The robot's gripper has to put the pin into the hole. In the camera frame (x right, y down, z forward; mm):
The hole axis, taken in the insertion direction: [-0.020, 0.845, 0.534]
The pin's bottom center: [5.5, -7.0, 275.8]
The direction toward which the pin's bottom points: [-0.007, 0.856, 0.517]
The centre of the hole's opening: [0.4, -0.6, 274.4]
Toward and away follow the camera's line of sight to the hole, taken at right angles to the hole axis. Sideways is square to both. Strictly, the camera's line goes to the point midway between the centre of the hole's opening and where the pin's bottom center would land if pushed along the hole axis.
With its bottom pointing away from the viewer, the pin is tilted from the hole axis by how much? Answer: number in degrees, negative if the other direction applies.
-1.2
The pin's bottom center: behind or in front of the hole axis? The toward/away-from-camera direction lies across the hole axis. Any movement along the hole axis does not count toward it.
behind
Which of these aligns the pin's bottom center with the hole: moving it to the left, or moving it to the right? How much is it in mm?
4.9 mm left
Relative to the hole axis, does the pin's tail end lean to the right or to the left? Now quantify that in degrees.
0.8° left
